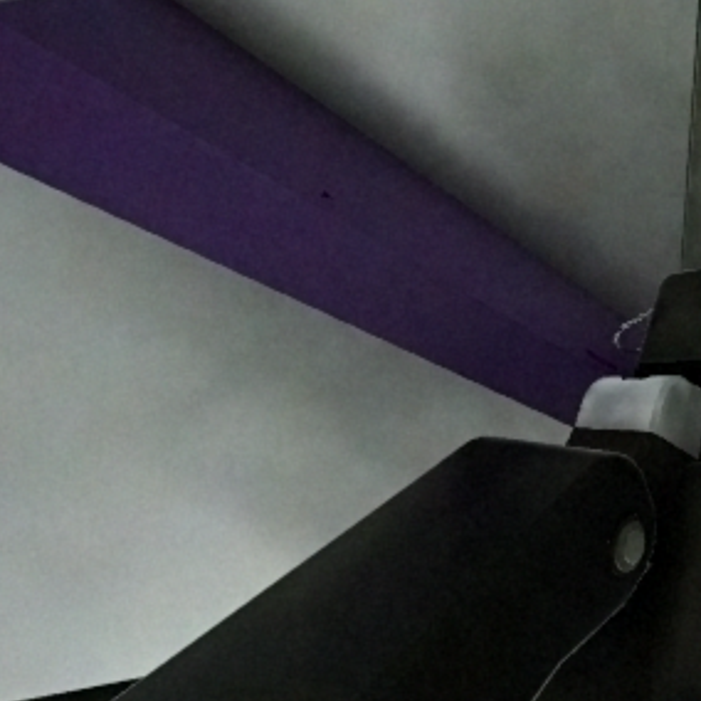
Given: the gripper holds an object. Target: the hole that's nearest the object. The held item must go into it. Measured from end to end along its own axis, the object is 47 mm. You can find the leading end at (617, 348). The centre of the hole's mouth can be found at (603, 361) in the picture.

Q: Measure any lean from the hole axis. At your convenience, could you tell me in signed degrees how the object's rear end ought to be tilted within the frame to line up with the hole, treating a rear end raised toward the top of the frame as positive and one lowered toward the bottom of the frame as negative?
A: +6°
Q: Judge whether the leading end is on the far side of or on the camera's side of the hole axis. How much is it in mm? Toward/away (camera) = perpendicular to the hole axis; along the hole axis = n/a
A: Camera's side, 2 mm
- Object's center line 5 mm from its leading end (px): (634, 338)
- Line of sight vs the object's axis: 64 deg
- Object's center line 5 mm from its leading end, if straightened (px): (633, 336)
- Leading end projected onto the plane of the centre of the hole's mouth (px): (597, 362)
